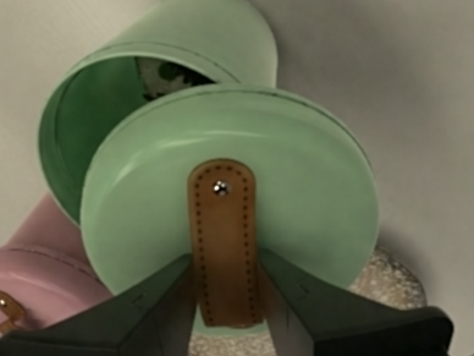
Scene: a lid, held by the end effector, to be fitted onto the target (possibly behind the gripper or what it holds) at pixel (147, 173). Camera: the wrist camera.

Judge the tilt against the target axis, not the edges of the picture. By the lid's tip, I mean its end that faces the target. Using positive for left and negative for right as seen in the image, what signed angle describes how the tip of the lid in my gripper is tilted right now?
8°

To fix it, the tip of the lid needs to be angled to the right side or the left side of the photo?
It needs to be angled to the right side.

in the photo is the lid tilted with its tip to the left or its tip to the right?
left

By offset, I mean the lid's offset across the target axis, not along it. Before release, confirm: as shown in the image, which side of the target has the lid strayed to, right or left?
Right

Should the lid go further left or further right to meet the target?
left
